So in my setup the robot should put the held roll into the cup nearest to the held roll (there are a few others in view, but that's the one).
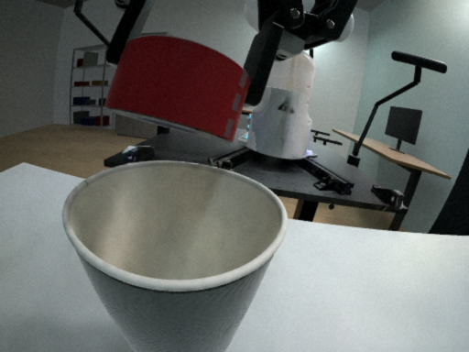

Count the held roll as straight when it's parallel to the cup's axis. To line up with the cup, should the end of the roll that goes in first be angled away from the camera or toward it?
away
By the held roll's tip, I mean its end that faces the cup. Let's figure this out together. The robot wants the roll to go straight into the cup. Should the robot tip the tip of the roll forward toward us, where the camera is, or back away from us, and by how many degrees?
Back away from us, 12 degrees.
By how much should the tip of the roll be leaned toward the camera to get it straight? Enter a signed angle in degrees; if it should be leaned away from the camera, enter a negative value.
-12°
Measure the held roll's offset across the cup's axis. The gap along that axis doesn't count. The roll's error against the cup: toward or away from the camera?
Away
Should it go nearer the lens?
Yes
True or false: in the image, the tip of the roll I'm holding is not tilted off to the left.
False
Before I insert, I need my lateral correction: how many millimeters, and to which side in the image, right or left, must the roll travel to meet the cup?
4 mm, right
